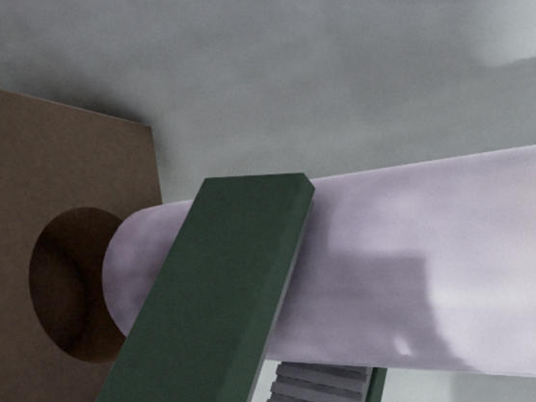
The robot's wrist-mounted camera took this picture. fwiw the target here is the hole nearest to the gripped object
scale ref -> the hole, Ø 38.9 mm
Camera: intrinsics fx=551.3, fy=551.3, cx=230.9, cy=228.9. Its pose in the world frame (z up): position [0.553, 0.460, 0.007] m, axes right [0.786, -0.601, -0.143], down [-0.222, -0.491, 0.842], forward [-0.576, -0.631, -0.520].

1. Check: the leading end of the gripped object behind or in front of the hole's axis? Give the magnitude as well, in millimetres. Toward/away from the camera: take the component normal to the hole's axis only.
12.4 mm behind
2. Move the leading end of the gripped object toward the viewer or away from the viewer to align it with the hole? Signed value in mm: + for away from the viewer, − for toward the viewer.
-12.4
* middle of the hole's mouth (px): [99, 283]
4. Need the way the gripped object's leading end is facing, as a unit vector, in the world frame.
[-0.99, 0.08, -0.11]
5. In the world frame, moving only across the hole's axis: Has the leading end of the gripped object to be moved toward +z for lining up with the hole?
yes
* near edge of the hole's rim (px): [31, 299]
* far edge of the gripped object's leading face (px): [190, 267]
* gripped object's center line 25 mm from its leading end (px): [226, 274]
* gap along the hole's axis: 5.1 mm
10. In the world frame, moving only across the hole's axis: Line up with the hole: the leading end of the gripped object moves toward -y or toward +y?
+y
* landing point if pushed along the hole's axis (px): [136, 281]
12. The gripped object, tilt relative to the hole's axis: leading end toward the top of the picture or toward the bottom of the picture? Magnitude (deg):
8° up
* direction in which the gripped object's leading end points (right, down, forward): [-0.81, 0.08, 0.58]
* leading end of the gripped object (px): [149, 278]
